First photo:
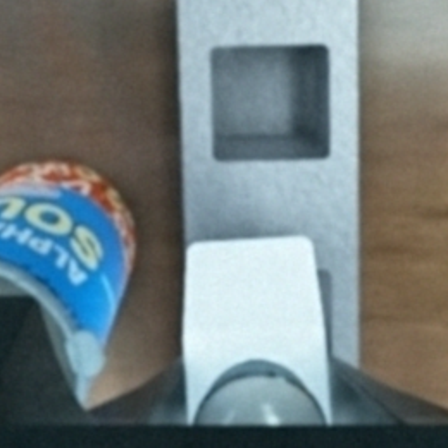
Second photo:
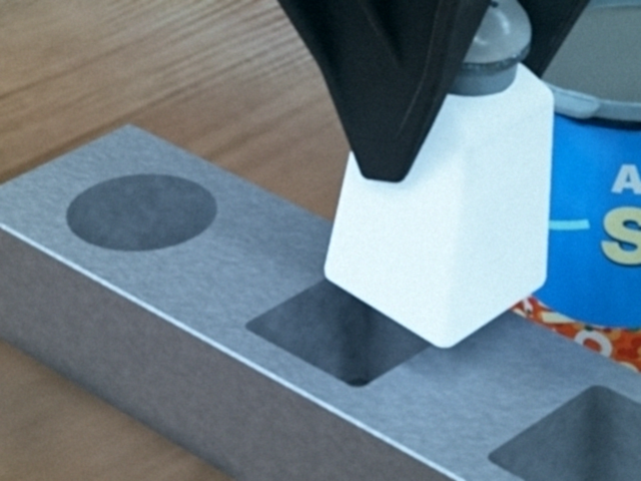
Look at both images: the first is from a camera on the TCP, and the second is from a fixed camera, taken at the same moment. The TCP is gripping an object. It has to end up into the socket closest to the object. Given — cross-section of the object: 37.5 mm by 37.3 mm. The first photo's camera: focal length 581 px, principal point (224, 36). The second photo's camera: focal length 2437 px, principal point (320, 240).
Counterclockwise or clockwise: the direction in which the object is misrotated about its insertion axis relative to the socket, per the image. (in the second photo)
counterclockwise

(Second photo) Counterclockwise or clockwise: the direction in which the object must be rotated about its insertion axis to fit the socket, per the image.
clockwise

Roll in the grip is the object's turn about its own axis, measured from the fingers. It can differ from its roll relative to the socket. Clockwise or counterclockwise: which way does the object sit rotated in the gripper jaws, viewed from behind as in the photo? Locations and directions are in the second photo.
Counterclockwise

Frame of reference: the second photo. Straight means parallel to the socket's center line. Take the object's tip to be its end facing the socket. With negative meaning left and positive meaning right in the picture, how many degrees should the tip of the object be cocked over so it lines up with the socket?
6°

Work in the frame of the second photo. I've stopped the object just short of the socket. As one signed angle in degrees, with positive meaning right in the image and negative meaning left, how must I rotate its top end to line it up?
-6°

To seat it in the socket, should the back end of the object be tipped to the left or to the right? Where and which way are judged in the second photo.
left

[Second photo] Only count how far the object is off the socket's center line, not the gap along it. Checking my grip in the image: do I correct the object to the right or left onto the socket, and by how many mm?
Left, 18.3 mm

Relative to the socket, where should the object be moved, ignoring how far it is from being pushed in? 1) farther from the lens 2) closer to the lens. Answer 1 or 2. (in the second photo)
1

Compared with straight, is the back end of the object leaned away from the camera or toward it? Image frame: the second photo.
Toward the camera

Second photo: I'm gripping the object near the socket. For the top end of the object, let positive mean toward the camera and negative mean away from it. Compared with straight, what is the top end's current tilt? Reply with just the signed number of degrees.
5
